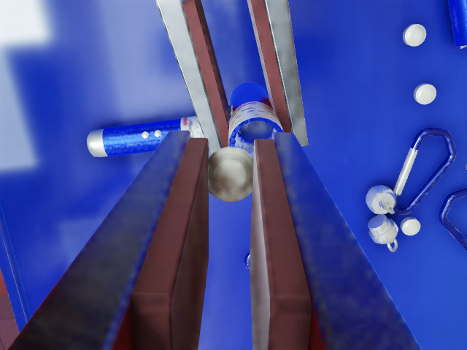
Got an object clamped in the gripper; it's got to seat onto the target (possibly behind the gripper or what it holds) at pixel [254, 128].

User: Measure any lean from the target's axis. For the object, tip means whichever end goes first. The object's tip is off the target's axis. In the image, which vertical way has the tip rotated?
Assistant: Down
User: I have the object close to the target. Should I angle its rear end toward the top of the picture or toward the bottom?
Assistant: Bottom
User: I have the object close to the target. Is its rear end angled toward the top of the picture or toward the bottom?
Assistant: Top
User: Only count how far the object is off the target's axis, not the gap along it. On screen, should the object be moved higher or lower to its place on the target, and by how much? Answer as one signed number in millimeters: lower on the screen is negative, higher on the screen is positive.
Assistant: -3.0 mm
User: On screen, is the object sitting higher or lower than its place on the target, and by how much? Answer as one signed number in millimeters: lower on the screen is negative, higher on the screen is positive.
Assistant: +3.0 mm
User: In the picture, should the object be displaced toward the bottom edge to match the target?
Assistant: Yes
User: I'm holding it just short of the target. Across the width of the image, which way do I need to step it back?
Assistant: To the right.
